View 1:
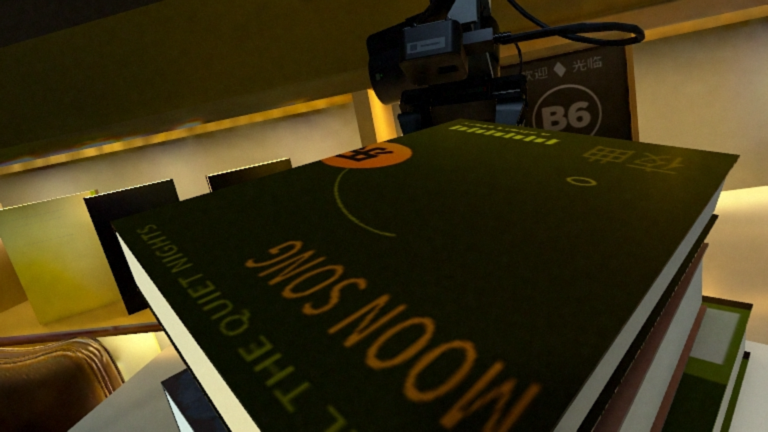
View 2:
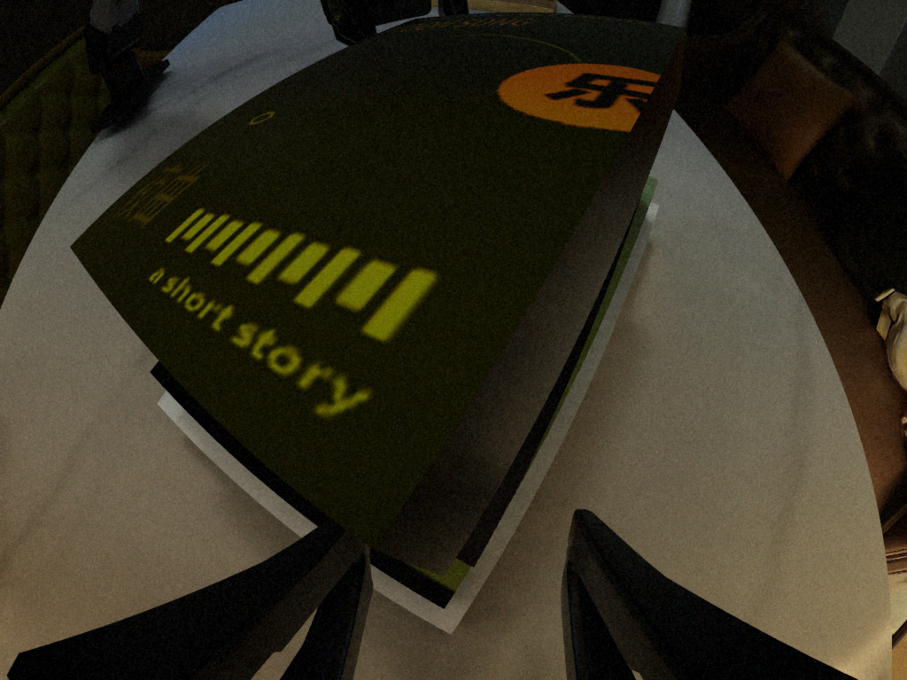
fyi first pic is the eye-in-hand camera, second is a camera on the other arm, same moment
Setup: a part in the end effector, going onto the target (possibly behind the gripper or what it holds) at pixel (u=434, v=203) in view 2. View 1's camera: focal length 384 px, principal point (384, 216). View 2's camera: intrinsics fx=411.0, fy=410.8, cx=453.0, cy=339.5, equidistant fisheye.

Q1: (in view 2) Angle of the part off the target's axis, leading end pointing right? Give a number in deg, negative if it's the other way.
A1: 10
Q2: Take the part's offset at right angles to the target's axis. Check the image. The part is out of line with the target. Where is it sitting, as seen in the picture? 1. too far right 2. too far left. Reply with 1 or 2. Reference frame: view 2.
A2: 2
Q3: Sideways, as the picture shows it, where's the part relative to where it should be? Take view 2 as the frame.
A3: Too far left
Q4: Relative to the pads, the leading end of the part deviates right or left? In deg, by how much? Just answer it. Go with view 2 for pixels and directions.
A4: 2° right
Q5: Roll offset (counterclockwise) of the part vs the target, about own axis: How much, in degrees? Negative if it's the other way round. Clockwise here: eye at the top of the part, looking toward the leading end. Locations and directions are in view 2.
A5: -2
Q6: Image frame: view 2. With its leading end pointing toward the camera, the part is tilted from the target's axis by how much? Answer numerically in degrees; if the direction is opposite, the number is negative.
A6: 9
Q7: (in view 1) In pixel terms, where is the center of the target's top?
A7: (456, 306)
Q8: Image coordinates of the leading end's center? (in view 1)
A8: (452, 251)
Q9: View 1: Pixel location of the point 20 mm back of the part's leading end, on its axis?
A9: (453, 209)
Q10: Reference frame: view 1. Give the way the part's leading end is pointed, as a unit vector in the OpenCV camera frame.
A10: [0.05, 0.90, 0.43]
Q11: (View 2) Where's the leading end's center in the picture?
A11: (426, 149)
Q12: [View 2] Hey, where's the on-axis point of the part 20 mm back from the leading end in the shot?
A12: (414, 99)
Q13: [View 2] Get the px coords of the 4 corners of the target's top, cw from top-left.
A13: (137, 327), (420, 70), (657, 146), (474, 569)
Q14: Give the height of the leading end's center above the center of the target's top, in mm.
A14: 27.2
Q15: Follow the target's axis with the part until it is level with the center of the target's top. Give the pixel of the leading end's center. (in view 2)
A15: (429, 203)
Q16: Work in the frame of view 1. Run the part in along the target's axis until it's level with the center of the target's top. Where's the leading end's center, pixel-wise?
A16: (460, 306)
